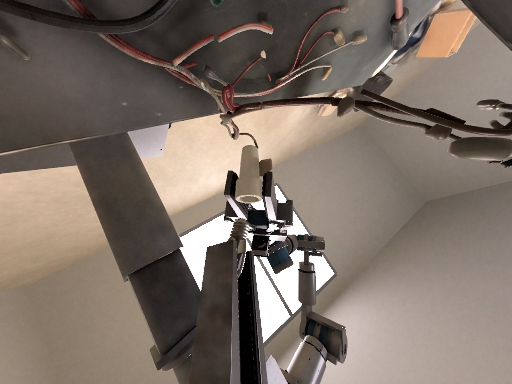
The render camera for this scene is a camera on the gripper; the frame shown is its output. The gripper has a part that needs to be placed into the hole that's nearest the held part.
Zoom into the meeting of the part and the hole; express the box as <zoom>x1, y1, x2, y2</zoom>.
<zoom>190, 170, 290, 270</zoom>
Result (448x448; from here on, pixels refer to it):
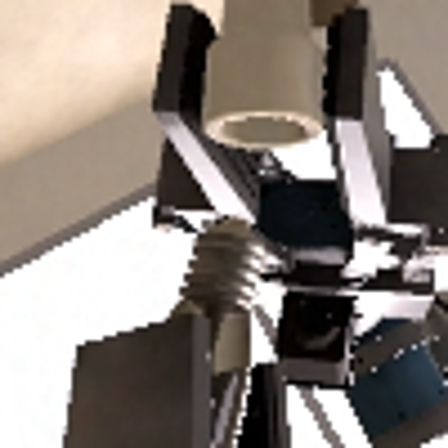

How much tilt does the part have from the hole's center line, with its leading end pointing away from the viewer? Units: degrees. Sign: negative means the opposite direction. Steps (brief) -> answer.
If it were straight, the part would be seen about 78° from end-on
It's seen about 71° from end-on
Its back end leans 78 - 71 = 7° toward the viewer, so its leading end points away from the viewer
=> 7

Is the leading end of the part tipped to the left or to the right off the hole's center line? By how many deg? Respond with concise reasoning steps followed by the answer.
Leading end at (238, 220)
10 mm back along its center line: (224, 272)
If it were straight, that would be at (236, 275)
The difference has a component of 12.0 px to the left
At about 5.66 px/mm, that's 12.0 / 5.66 = 2.1 mm
Its back end leans asin(2.1 / 10) = 12° that way, so its leading end points to the right
=> Right, 12 deg

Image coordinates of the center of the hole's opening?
(263, 132)

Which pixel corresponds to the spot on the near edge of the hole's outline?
(264, 117)

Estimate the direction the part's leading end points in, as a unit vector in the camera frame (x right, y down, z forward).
[0.21, -0.85, 0.49]

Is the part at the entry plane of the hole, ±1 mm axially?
No

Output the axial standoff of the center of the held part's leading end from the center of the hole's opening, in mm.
13.6 mm

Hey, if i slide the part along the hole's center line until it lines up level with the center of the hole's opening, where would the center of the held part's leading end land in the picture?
(241, 149)
